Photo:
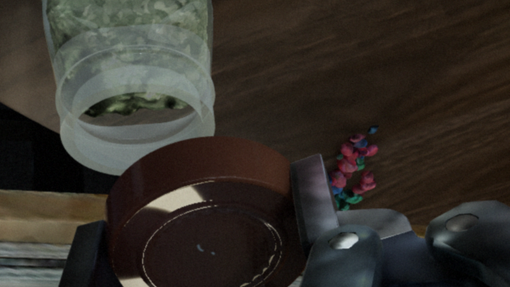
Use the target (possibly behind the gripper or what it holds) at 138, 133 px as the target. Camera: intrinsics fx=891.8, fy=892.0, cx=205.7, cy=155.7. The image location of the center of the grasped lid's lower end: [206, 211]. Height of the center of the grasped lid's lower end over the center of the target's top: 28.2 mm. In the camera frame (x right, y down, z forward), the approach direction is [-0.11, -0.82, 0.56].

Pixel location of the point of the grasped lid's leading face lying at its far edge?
[211, 276]
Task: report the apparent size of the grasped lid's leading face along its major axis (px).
203
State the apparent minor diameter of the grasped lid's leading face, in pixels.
139
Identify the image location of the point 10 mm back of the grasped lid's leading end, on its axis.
[212, 245]
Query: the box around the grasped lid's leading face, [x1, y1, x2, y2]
[103, 135, 305, 277]
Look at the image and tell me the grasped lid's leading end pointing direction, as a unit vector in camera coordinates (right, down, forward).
[-0.13, -0.68, 0.73]
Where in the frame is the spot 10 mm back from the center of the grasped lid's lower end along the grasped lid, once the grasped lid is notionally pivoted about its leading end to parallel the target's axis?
[211, 251]
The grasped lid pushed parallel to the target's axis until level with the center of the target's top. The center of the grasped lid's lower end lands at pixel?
[192, 110]
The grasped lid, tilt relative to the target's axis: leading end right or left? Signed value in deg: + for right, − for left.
-1
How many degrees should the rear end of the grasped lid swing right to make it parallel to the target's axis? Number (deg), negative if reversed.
-1
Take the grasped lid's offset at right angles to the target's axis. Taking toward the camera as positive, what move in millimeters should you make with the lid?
-6.7 mm
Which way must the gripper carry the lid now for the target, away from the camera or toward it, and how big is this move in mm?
Away from the camera, 6.7 mm.
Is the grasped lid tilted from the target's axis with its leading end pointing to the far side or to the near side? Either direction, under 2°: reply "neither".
Far side
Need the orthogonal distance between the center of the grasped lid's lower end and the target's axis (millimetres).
15.1
